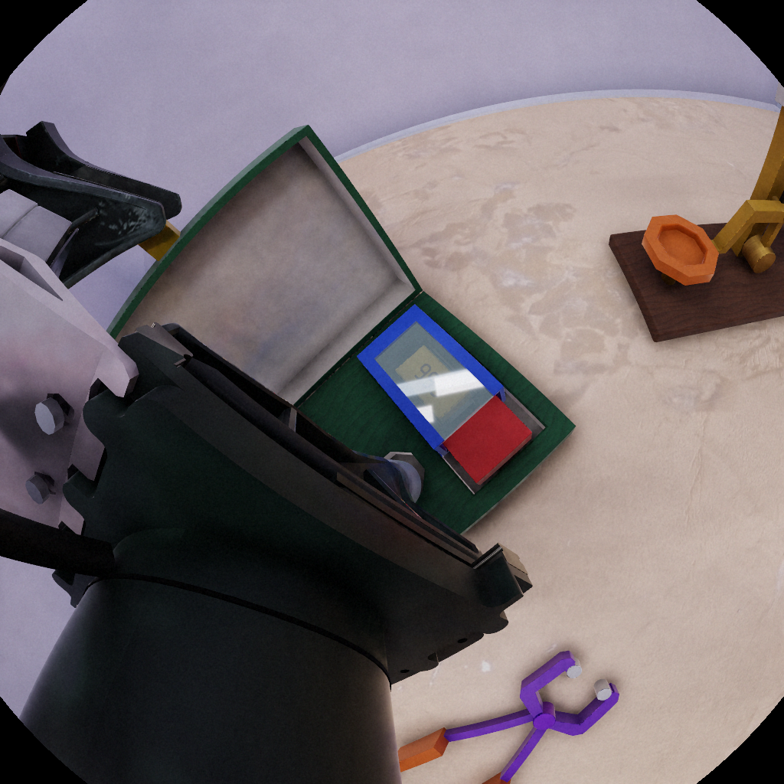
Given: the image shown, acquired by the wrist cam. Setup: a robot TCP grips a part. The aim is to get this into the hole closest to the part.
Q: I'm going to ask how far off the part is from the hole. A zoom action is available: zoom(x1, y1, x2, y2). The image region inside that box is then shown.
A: zoom(340, 440, 470, 570)
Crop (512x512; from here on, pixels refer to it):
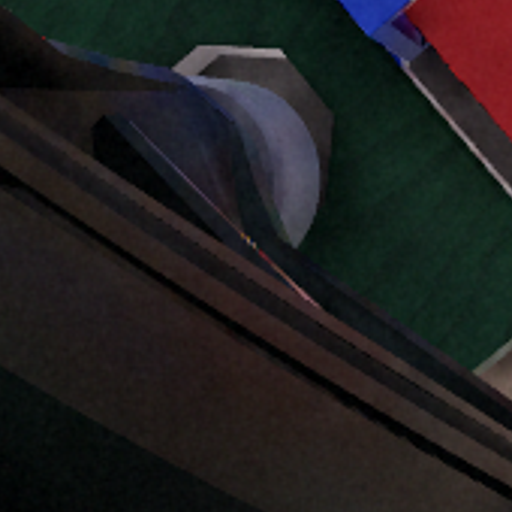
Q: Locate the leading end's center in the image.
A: [232, 179]
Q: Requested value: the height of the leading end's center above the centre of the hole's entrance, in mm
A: 4.3 mm
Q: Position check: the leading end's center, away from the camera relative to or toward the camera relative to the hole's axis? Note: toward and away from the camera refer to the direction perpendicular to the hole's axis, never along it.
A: Toward
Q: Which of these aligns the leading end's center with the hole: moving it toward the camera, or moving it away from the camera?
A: Away
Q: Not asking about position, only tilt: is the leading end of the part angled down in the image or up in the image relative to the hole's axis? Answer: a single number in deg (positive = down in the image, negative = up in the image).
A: -7
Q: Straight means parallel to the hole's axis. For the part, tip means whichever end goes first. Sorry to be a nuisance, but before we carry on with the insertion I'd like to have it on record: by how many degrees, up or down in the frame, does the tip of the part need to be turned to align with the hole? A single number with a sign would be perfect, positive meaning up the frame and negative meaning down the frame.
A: -7°
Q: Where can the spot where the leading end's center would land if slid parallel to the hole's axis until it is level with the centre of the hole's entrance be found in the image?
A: [243, 182]
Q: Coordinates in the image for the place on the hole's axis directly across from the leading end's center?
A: [212, 148]
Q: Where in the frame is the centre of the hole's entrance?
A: [224, 151]
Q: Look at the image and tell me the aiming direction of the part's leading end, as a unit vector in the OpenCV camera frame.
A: [0.47, 0.23, 0.85]
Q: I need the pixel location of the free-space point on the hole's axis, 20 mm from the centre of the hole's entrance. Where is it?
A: [166, 135]
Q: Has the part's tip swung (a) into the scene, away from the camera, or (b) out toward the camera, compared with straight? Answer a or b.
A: b
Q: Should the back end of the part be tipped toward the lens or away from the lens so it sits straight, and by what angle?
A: Toward the lens, 5°
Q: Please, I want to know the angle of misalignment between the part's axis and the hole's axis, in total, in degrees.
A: 8°
